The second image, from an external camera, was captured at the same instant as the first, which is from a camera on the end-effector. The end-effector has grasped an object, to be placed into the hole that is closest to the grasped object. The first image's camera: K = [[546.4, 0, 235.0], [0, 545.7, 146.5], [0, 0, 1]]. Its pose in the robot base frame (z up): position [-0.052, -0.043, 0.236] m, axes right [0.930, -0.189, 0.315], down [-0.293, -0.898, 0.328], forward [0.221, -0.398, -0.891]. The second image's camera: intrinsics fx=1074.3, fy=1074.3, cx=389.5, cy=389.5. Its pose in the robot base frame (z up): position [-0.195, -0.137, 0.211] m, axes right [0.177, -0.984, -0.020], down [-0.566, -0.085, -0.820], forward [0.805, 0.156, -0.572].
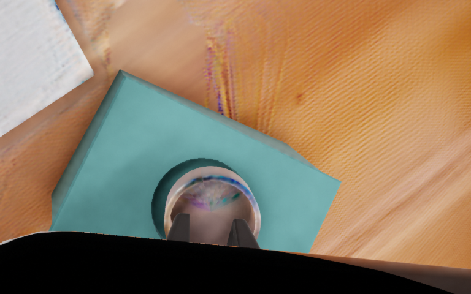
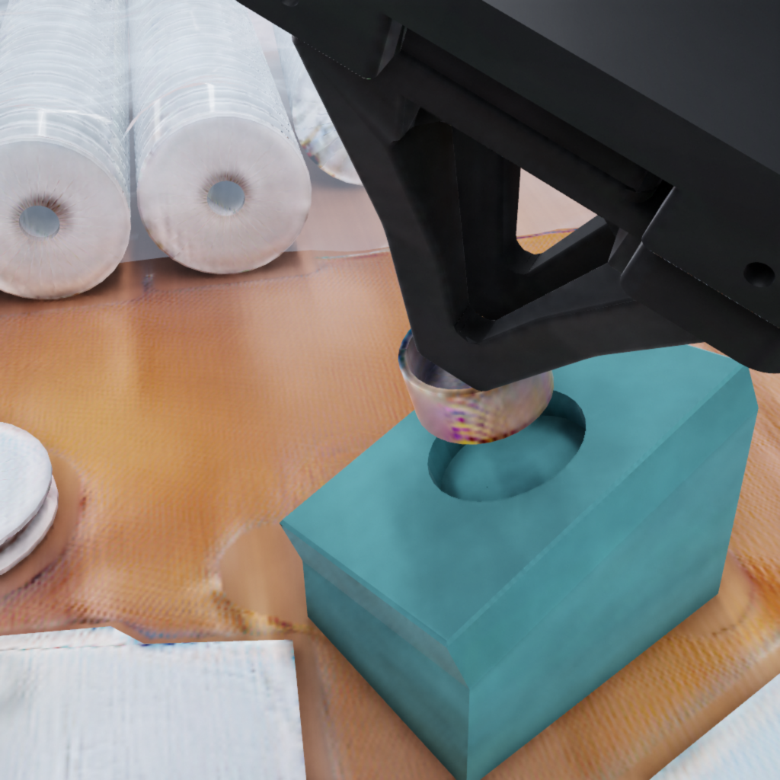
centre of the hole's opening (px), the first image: [202, 208]
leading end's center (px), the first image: [210, 209]
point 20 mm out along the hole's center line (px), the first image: [209, 217]
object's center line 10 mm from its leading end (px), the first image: [212, 220]
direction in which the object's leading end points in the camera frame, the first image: [-0.10, -0.17, 0.98]
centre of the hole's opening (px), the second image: [505, 441]
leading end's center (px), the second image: [483, 392]
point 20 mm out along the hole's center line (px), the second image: [471, 362]
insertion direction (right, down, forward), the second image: [0.37, 0.76, 0.54]
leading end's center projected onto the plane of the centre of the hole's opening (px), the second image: [502, 437]
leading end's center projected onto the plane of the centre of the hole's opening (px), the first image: [206, 205]

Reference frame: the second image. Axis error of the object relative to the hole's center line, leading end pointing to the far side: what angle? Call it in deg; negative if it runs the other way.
8

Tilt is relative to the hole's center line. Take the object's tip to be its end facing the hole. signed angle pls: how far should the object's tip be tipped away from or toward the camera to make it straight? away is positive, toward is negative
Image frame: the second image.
-8°

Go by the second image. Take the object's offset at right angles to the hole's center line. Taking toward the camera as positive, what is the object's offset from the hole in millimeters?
-1.6 mm

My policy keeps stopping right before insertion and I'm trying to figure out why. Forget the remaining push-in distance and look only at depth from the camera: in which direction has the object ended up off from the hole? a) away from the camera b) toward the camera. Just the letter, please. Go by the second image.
a

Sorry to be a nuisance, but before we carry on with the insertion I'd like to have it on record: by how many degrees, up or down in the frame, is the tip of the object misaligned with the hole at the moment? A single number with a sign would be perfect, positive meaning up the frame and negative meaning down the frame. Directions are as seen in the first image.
+9°

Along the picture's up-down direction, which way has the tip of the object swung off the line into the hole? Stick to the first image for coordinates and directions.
Upward
